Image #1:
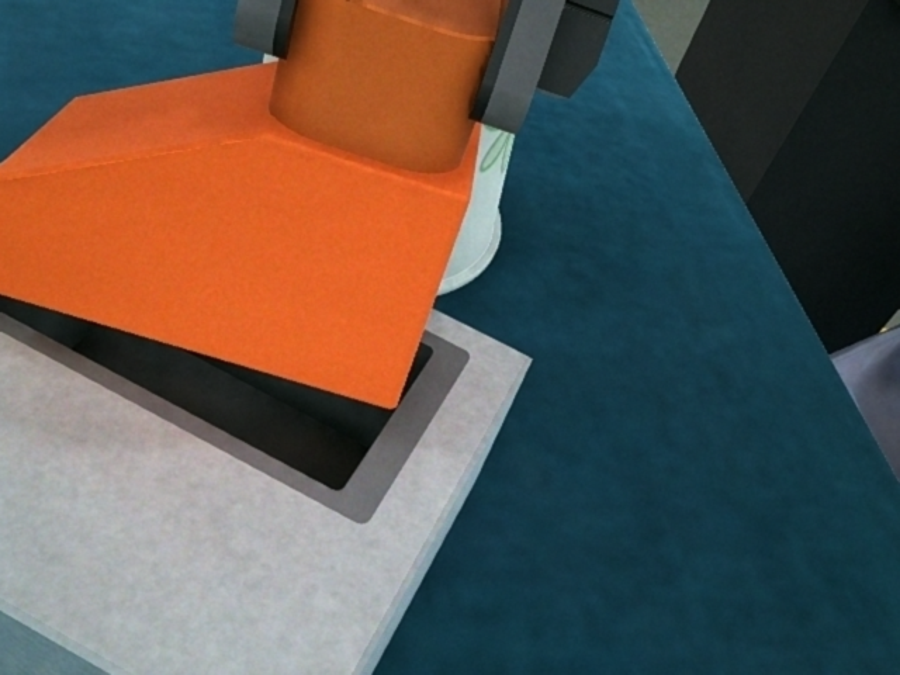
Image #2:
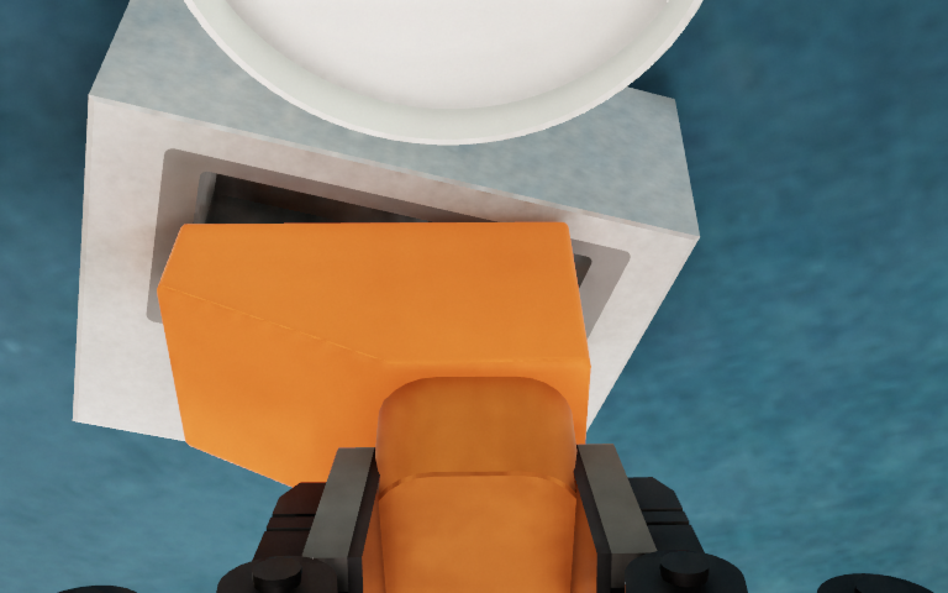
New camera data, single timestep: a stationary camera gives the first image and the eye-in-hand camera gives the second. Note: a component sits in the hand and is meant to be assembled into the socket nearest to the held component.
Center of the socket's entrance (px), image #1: (214,323)
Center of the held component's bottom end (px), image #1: (220,295)
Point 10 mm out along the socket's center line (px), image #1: (218,280)
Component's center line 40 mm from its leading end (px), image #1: (267,67)
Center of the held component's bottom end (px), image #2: (379,302)
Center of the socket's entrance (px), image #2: (380,287)
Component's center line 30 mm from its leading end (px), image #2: (368,416)
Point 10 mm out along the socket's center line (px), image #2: (376,329)
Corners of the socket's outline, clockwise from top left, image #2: (200,169), (594,258), (530,385), (179,315)
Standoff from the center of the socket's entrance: 0.0052 m
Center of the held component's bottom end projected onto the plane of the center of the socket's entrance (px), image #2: (381,281)
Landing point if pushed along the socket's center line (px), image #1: (218,317)

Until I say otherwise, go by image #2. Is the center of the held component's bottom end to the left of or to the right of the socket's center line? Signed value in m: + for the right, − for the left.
0.0000

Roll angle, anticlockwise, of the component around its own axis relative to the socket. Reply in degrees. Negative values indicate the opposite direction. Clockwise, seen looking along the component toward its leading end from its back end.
16

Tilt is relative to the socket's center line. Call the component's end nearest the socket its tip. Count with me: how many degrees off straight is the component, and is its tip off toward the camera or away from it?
11 degrees, away from the camera.

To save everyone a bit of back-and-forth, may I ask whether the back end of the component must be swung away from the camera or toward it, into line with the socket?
Away

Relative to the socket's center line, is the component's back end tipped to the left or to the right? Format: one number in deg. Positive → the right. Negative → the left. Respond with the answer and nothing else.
0

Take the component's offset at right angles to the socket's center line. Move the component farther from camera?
Yes
